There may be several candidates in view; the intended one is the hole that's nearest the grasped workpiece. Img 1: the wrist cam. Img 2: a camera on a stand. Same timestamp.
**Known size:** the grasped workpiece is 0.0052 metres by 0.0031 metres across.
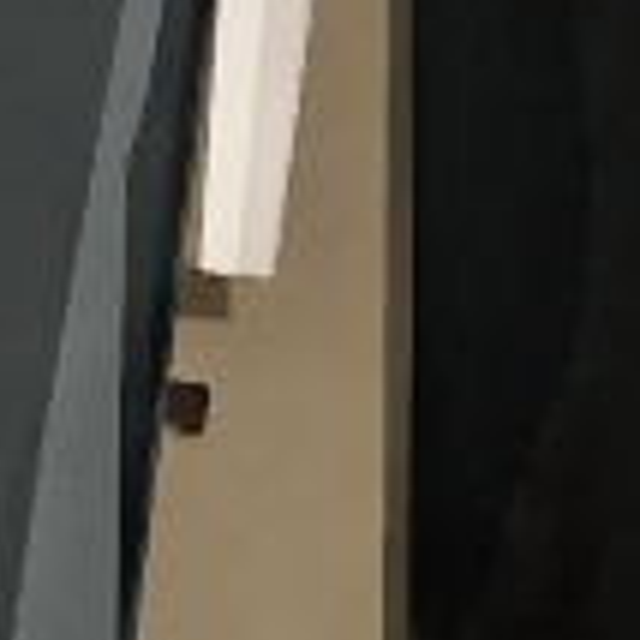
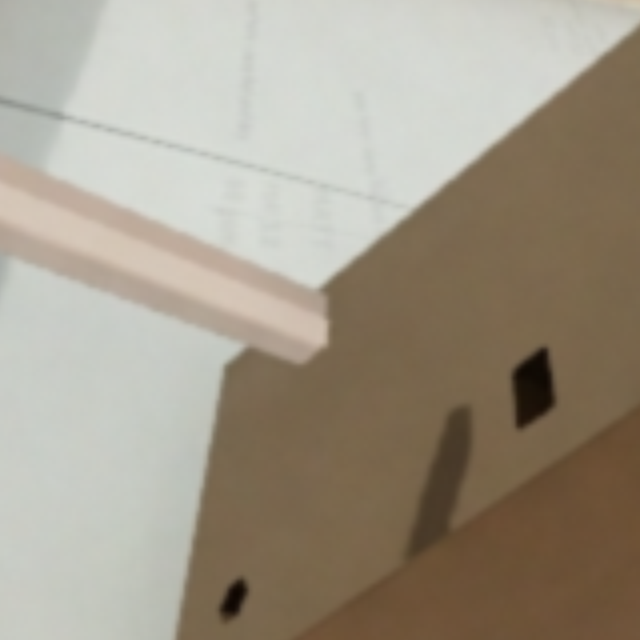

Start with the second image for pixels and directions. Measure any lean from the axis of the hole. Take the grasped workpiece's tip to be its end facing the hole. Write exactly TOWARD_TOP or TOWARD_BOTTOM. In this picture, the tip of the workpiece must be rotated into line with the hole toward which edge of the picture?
TOWARD_BOTTOM
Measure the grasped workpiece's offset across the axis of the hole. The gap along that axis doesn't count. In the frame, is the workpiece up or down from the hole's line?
It's down from the line in the frame.
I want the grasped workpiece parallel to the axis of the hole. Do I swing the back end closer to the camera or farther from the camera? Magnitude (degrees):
closer, 2°
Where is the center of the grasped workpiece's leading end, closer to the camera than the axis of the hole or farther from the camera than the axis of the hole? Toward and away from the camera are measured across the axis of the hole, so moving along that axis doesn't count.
farther
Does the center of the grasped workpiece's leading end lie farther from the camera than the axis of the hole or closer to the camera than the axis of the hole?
farther
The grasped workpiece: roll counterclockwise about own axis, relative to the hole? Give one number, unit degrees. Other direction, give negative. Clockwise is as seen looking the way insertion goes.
-3
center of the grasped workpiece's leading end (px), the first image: x=239, y=255
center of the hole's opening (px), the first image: x=166, y=405
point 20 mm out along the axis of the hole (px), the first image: x=172, y=329
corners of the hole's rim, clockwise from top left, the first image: x=129, y=372, x=212, y=385, x=204, y=438, x=120, y=425
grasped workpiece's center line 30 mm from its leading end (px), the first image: x=257, y=81
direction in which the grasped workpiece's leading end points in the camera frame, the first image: [0.05, 0.41, 0.91]
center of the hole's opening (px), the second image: x=532, y=387
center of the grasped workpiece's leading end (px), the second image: x=316, y=330
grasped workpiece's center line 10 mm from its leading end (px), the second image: x=186, y=277
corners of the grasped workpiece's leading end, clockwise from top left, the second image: x=307, y=313, x=331, y=293, x=325, y=347, x=300, y=368
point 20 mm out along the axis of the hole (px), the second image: x=317, y=278
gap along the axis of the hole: 14.4 mm
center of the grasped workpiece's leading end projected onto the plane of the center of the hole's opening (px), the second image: x=463, y=398
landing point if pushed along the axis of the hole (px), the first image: x=231, y=314
